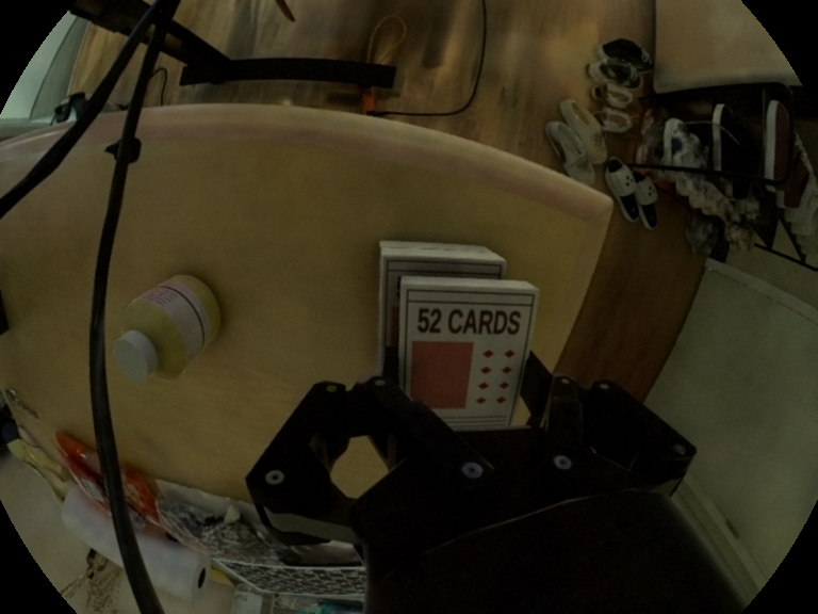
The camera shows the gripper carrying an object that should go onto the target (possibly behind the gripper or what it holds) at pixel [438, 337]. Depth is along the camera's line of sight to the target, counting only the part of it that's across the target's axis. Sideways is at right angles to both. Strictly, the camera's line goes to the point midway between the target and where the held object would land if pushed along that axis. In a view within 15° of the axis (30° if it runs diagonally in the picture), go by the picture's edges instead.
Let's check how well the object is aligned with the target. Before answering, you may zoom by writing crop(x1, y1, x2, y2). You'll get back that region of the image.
crop(300, 160, 590, 450)
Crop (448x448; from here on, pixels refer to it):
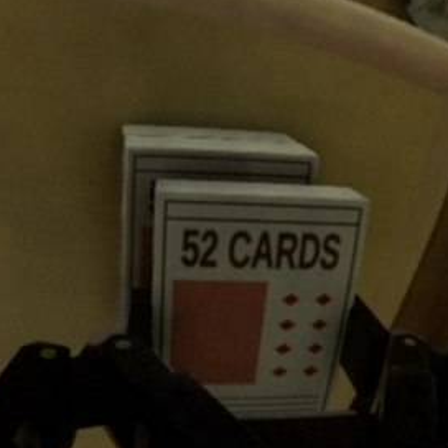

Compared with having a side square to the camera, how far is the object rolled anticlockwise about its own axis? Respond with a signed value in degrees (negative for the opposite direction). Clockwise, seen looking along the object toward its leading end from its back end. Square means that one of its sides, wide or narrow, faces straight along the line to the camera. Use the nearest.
-23

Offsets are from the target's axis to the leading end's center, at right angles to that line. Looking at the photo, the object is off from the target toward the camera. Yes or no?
No

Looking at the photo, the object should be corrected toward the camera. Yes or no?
Yes

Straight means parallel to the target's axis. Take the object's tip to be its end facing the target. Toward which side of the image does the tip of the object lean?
Right

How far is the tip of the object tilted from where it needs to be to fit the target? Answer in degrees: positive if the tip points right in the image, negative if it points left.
+2°

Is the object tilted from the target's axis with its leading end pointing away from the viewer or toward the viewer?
Away

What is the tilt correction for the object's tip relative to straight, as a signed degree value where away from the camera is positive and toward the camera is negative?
-7°

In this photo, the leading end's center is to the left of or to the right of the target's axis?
Right

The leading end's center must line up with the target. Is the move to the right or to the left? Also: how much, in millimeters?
5.8 mm left
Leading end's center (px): (245, 308)
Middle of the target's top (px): (214, 274)
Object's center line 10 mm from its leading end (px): (249, 321)
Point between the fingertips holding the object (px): (243, 309)
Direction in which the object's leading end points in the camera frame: [-0.01, -0.29, 0.96]
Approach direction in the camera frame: [-0.08, -0.38, 0.92]
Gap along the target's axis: 8.7 mm
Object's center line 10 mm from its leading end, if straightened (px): (251, 324)
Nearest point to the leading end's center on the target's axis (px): (218, 286)
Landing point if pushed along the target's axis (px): (240, 296)
